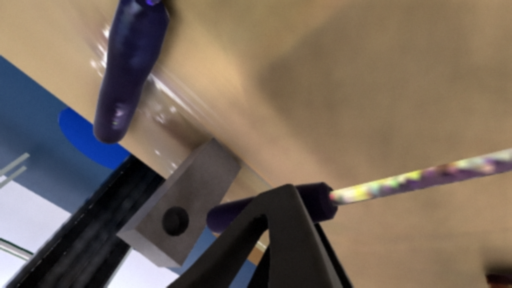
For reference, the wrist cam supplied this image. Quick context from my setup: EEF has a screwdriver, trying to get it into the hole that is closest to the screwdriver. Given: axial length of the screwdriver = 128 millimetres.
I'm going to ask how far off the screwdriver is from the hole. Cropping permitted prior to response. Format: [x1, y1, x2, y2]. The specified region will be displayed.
[130, 158, 260, 288]
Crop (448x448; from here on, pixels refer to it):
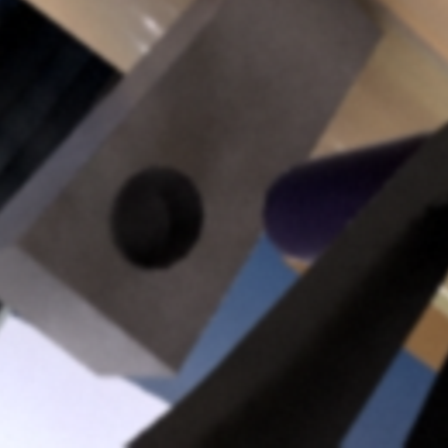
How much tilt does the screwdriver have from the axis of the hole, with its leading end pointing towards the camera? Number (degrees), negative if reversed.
6
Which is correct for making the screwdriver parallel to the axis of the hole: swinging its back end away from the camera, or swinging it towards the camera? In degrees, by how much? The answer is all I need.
Towards, 6 deg
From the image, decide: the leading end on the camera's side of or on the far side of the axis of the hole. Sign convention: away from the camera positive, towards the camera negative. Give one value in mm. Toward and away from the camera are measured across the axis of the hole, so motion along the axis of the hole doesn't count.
3
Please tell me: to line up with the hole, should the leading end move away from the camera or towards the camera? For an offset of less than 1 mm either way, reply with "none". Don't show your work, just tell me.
Towards
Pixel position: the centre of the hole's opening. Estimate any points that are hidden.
(158,216)
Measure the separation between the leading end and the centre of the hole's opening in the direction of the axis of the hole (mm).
31 mm
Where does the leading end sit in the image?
(292,214)
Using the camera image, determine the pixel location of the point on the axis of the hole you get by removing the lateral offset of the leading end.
(269,186)
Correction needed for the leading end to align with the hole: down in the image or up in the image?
Up
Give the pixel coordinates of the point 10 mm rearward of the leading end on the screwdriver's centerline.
(345,203)
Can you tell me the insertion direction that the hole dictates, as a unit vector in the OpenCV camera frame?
[-0.70, 0.35, 0.63]
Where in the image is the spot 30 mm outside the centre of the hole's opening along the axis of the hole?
(266,187)
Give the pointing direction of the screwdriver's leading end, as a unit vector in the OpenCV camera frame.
[-0.77, 0.32, 0.55]
